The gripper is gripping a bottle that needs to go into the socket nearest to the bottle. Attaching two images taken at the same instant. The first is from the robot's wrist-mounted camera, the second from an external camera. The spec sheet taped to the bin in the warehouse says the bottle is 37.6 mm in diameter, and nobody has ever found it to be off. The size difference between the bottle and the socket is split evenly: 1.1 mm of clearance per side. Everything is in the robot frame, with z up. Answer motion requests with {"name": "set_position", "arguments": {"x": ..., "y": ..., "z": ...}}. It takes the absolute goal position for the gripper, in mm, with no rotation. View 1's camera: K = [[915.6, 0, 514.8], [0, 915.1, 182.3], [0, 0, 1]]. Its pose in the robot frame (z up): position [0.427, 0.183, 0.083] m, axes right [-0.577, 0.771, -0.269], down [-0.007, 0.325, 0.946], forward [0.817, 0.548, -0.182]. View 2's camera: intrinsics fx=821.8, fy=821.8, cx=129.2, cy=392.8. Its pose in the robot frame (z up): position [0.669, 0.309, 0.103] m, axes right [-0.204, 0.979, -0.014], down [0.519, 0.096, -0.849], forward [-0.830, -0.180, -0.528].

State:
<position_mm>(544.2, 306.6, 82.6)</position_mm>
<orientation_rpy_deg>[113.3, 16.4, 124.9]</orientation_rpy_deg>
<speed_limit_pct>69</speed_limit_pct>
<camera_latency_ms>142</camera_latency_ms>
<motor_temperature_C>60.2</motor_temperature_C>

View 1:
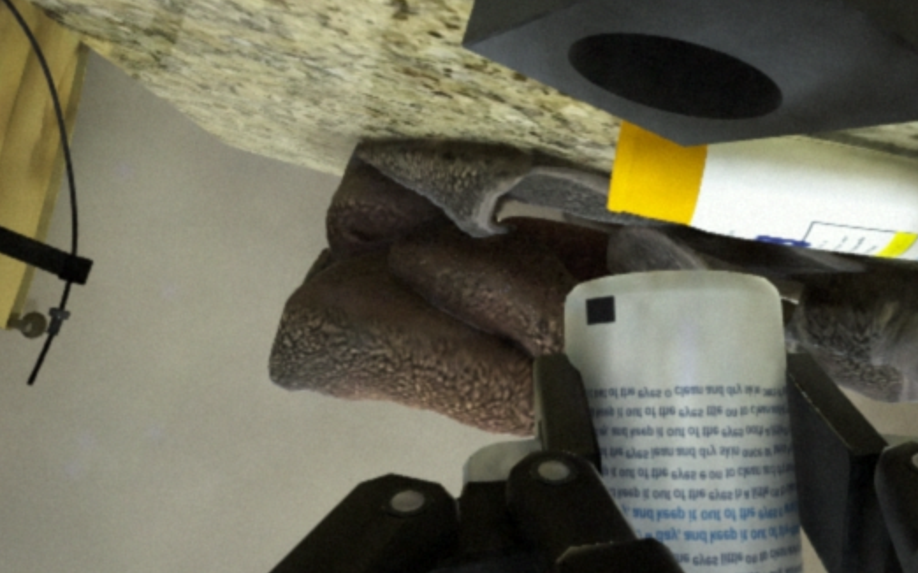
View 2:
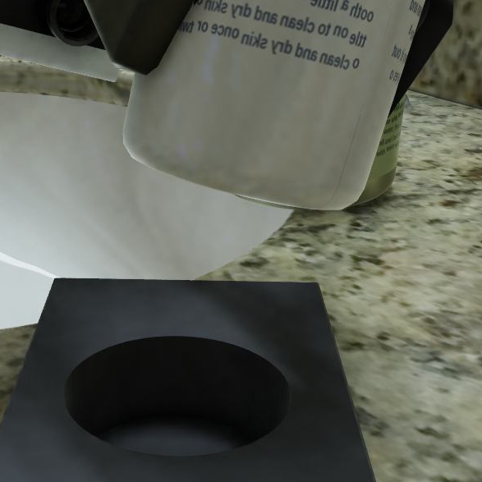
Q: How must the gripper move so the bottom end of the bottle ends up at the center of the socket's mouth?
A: {"name": "set_position", "arguments": {"x": 547.8, "y": 298.5, "z": 46.6}}

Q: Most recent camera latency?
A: 142 ms
